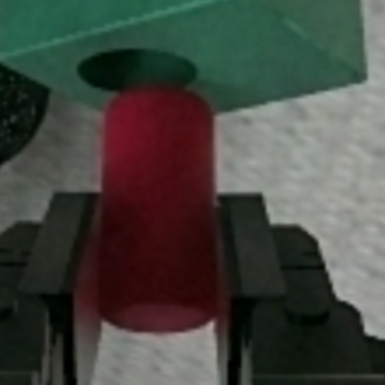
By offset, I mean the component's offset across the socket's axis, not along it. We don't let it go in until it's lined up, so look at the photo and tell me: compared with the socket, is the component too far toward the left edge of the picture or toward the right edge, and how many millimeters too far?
Toward the right edge, 3.4 mm

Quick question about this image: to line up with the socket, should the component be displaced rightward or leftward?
It should be displaced leftward.

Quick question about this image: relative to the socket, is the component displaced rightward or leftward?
It's displaced rightward.

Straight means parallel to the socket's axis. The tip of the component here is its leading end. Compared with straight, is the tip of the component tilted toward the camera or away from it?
The tip is tilted 10° away from the camera.

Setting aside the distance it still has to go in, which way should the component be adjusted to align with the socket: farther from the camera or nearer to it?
Nearer
